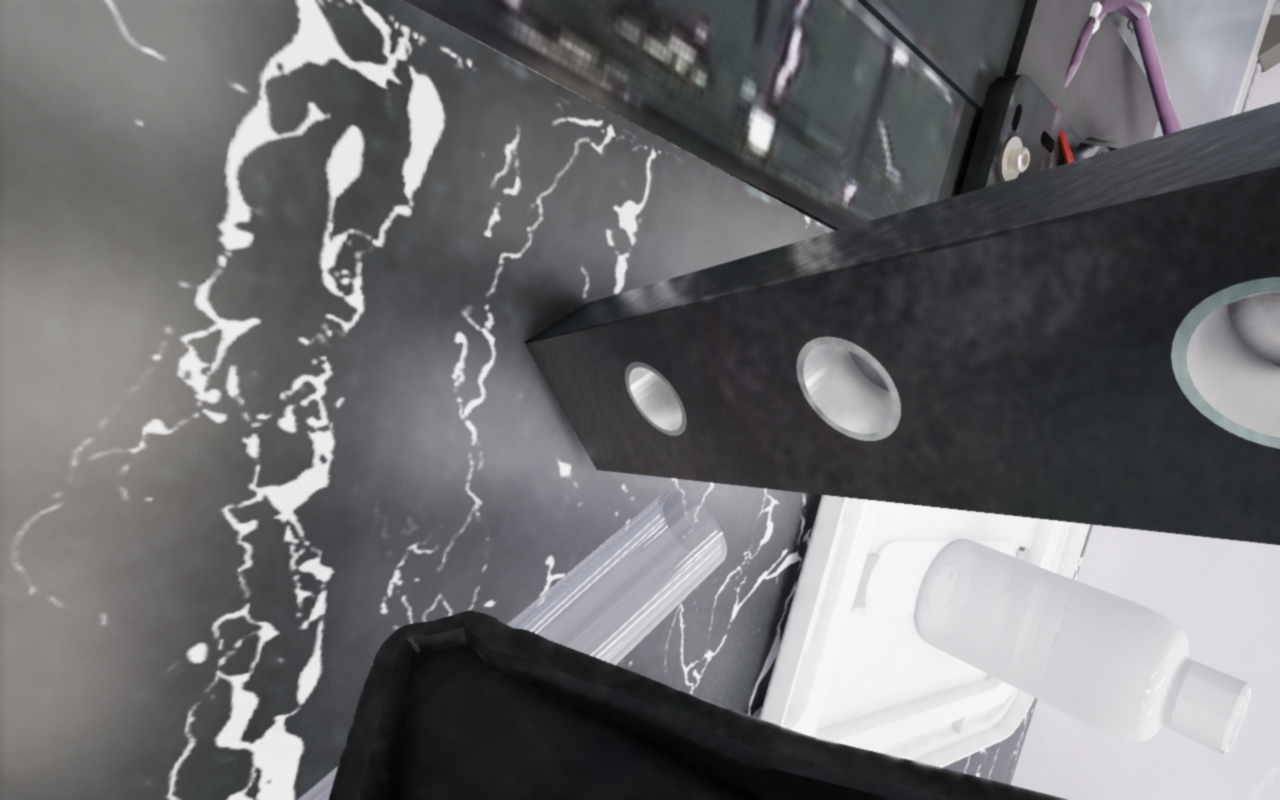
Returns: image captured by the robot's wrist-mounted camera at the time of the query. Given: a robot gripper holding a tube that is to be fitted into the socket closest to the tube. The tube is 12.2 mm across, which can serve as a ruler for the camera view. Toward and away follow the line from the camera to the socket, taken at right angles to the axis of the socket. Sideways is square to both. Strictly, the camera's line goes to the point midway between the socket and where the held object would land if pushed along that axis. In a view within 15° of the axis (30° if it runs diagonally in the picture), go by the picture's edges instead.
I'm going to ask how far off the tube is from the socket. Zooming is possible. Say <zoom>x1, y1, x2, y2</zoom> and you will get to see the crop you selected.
<zoom>490, 240, 1030, 780</zoom>
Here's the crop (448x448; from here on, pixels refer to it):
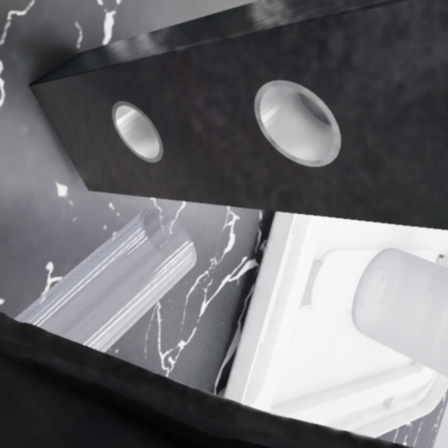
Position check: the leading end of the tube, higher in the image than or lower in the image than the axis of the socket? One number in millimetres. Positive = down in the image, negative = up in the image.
0
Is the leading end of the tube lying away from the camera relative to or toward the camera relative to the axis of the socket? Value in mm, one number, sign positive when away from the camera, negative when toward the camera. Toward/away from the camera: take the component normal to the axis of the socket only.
2
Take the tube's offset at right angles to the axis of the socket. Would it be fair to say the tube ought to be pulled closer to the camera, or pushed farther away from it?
pulled
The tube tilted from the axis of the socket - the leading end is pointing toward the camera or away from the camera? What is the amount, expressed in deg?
Away, 6°
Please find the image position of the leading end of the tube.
[167, 239]
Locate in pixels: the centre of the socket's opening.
[295, 124]
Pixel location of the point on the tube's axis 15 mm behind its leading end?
[103, 296]
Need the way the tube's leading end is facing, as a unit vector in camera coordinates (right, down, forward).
[0.68, -0.49, 0.55]
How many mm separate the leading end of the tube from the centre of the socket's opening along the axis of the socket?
34 mm
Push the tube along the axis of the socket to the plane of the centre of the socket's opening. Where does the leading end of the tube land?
[290, 129]
